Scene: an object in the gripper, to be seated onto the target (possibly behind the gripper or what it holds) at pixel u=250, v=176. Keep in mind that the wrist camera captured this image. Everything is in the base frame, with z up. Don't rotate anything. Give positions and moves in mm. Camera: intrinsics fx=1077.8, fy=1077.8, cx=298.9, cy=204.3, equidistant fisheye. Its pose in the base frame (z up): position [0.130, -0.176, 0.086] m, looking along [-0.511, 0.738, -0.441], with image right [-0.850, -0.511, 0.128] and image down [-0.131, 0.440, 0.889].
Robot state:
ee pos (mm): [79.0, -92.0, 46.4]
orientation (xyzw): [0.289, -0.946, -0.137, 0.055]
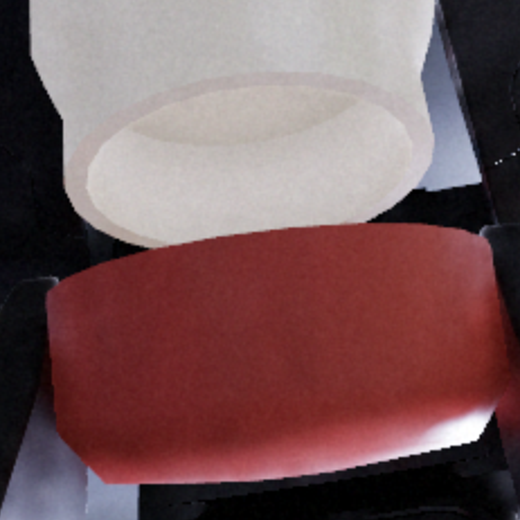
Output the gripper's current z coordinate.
46.4
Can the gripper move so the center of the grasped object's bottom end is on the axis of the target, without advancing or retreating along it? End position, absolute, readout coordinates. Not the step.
[83.0, -97.4, 46.4]
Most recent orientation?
[0.289, -0.946, -0.137, 0.055]
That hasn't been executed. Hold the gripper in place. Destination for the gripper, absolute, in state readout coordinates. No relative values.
[79.0, -92.0, 46.4]
